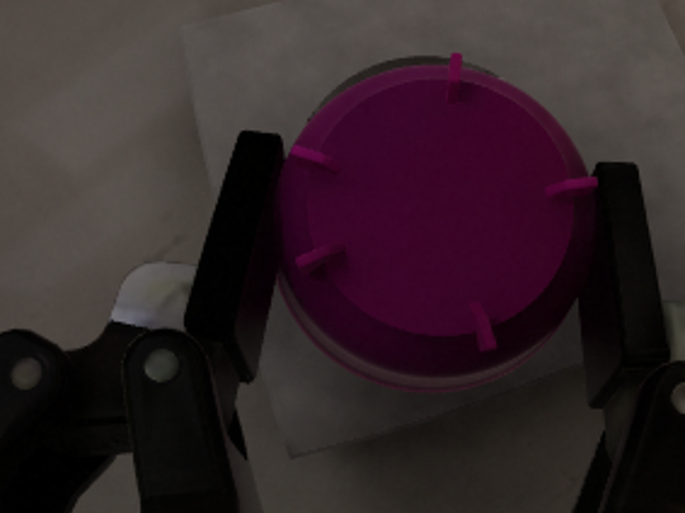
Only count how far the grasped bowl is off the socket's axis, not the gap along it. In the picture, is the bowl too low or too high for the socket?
It's too low in the picture.
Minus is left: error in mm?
-2 mm
